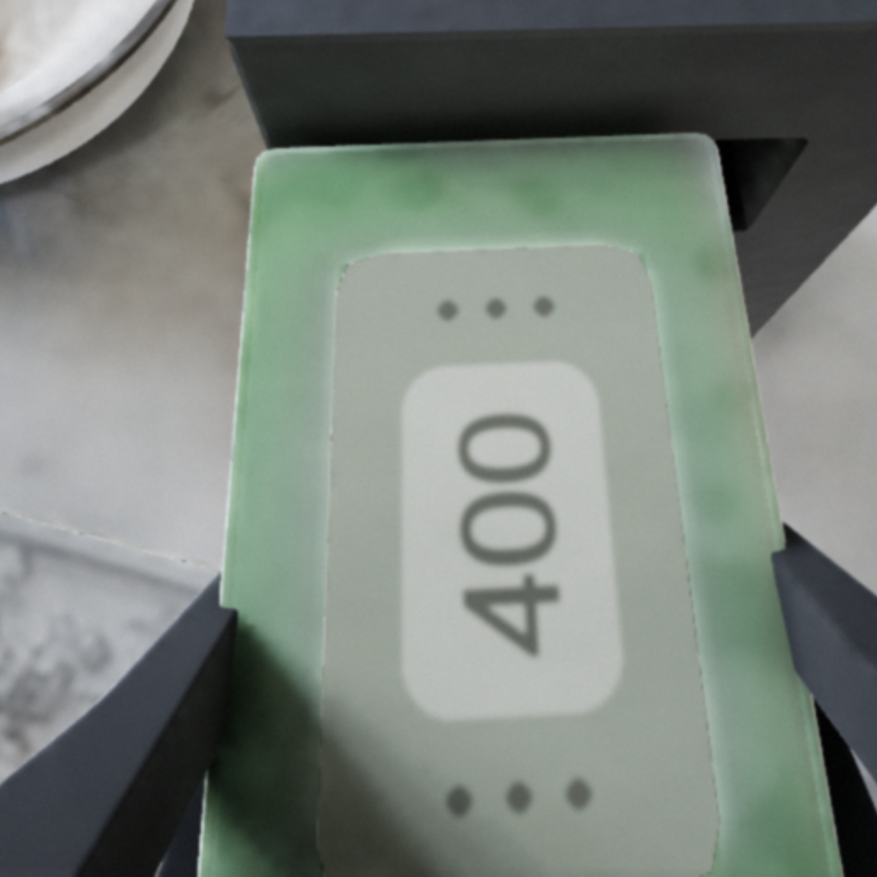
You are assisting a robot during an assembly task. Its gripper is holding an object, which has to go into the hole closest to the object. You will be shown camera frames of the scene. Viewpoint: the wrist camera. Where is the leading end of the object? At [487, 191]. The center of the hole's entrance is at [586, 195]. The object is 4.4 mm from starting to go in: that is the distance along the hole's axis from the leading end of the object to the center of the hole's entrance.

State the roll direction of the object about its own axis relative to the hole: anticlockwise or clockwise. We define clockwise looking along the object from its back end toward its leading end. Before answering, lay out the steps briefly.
Across its leading end, its midline runs from [279, 199] to [693, 183]
Matched to the hole, that would run from [278, 195] to [691, 186]
So it's rolled about 2° anticlockwise
=> anticlockwise

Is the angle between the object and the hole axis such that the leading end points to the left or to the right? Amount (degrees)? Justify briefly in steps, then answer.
Leading end at [487, 191]
50 mm back along its center line: [505, 571]
If it were straight, that would be at [511, 572]
The difference has a component of 5.7 px to the left
At about 8.57 px/mm, that's 5.7 / 8.57 = 0.7 mm
Its back end leans asin(0.7 / 50) = 1° that way, so its leading end points to the right
=> right, 1 degree

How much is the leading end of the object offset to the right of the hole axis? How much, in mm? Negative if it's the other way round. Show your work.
Leading end at [487, 191], hole at [586, 195]
Gap along the axis ≈ 4.4 mm
Pushed straight in, it lands at [486, 163]
Its miss has a component of 97.1 px to the left
Scale that way ≈ 6.77 px/mm
Offset = 97.1 / 6.77 = 14.3 mm
=> -14.3

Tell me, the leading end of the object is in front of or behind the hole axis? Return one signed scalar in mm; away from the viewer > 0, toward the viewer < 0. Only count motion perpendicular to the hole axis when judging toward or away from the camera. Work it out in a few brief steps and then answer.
Leading end at [487, 191], hole at [586, 195]
Gap along the axis ≈ 4.4 mm
Pushed straight in, it lands at [486, 163]
Its miss has a component of 40.3 px toward the viewer
Scale that way ≈ 3.1 px/mm
Offset = 40.3 / 3.1 = 13.0 mm
=> -13.0

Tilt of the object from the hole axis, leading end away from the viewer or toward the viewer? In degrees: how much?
away, 1 degree

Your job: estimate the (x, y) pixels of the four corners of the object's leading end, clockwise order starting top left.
[254, 144], [716, 127], [674, 229], [299, 244]

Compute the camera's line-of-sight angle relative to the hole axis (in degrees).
64 degrees

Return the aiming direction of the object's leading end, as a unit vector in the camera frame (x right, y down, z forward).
[-0.05, -0.90, 0.44]
